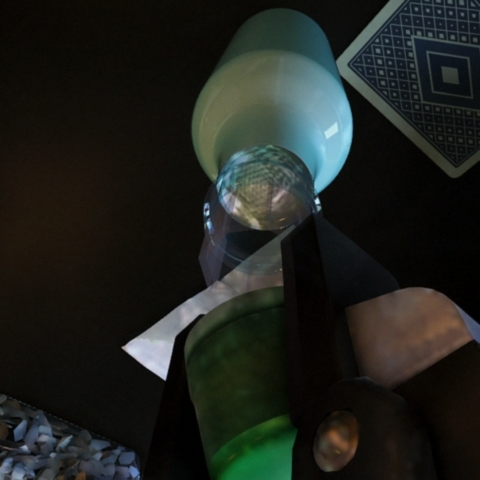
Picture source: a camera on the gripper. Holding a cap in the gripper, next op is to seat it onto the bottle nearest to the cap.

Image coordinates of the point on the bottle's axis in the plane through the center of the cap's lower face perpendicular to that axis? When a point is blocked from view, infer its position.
(250, 313)

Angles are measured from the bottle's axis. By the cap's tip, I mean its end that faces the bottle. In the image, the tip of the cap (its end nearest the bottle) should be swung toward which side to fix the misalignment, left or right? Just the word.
right

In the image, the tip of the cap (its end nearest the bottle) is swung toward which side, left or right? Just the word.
left

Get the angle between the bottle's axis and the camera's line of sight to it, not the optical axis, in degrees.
37

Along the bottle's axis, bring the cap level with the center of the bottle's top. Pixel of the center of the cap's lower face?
(265, 291)

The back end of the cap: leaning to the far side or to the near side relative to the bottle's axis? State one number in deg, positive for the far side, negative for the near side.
11

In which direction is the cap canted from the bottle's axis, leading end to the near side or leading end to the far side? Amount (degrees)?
11 degrees to the near side

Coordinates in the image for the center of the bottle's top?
(255, 269)

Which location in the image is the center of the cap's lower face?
(262, 336)

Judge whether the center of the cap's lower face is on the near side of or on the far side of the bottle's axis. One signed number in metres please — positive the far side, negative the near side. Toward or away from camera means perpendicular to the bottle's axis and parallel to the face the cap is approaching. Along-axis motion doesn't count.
0.0048

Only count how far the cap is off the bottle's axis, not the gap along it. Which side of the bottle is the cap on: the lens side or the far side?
the far side

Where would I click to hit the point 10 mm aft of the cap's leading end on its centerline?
(279, 392)

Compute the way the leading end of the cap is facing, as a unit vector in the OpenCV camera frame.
[-0.23, -0.68, 0.69]
